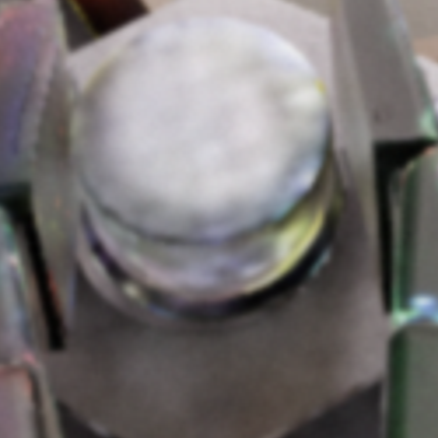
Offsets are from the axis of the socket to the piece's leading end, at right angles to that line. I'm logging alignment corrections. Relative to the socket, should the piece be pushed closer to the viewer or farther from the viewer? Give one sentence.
It should be pushed farther from the viewer.

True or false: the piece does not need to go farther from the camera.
False

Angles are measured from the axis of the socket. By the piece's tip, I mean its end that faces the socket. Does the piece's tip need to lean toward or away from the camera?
It needs to lean toward the camera.

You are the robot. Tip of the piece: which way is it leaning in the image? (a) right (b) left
b

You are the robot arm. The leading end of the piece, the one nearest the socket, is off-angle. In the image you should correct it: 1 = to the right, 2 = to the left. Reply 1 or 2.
1

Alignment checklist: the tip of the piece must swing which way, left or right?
right
